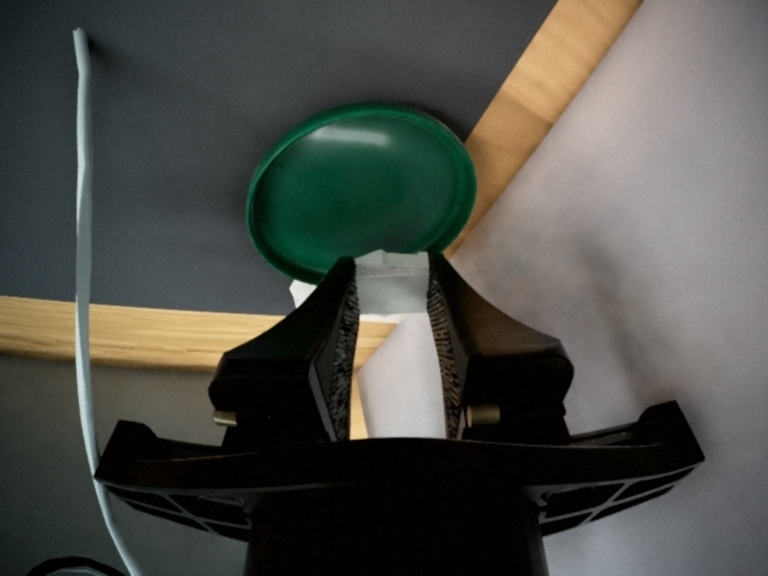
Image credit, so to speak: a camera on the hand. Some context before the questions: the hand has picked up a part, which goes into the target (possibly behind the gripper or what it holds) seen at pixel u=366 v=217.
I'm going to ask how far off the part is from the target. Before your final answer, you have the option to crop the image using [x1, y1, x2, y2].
[80, 0, 520, 440]
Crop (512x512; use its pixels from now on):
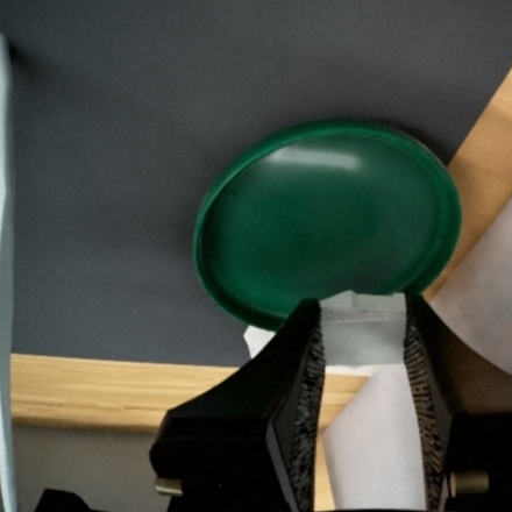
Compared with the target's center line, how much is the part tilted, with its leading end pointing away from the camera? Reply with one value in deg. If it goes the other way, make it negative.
8
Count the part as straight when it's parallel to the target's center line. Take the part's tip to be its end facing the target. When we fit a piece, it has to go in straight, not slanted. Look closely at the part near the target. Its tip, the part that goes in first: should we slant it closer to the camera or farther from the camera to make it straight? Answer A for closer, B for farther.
A
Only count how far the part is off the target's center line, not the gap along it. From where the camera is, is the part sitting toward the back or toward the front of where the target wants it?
back
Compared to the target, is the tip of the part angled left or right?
Right.
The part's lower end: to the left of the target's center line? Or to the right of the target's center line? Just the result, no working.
Right
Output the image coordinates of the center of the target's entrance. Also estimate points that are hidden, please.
(333, 253)
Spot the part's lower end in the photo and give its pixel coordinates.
(362, 322)
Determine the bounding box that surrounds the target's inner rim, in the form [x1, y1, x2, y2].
[199, 134, 458, 333]
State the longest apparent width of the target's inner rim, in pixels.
264 px
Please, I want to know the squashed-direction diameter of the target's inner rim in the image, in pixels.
192 px
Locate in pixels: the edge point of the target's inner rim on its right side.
(458, 219)
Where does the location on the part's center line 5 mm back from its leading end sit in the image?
(362, 334)
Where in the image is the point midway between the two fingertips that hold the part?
(362, 326)
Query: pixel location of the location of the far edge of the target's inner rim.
(355, 325)
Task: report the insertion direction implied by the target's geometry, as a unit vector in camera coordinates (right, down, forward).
[-0.22, -0.80, 0.55]
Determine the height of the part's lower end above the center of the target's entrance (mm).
16.8 mm
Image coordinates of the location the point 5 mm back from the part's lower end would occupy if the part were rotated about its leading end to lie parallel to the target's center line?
(365, 334)
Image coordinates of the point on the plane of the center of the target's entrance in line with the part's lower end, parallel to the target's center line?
(350, 284)
